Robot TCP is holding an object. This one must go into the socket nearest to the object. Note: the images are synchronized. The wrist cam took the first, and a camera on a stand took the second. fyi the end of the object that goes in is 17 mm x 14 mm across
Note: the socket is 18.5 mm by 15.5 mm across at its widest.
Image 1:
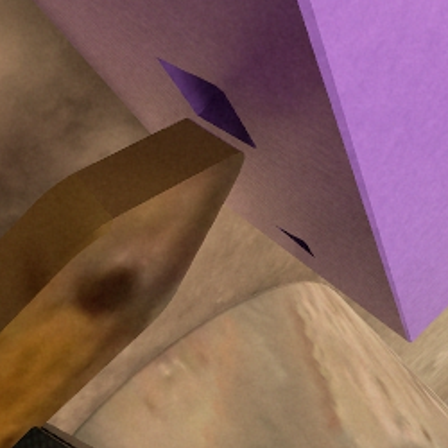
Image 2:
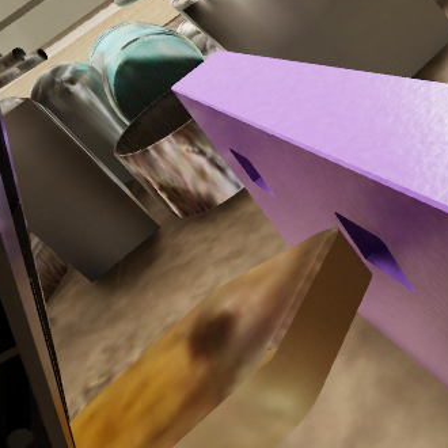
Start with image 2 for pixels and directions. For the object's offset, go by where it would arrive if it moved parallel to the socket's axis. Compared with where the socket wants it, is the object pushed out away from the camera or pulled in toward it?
Pulled in

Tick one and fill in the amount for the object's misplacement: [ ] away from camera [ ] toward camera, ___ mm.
Toward camera, 4.4 mm

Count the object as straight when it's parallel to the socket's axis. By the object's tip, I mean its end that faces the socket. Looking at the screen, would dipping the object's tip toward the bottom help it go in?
Yes

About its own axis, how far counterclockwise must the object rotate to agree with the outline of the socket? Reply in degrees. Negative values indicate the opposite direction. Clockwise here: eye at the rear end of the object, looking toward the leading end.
-1

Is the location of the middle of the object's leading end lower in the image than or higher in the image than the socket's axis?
Higher

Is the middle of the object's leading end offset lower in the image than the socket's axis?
No

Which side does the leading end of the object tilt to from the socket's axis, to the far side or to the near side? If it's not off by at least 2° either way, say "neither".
neither

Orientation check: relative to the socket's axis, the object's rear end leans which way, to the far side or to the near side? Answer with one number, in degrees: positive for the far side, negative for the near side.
1
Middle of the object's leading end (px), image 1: x=217, y=136
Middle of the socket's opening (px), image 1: x=207, y=104
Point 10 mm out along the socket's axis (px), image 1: x=168, y=147
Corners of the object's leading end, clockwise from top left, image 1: x=187, y=113, x=243, y=149, x=251, y=161, x=196, y=124
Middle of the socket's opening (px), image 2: x=373, y=250
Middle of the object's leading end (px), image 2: x=354, y=248
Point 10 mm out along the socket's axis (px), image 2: x=336, y=283
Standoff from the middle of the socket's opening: 3.4 mm
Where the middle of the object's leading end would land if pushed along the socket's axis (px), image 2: x=367, y=236
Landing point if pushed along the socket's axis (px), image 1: x=232, y=120
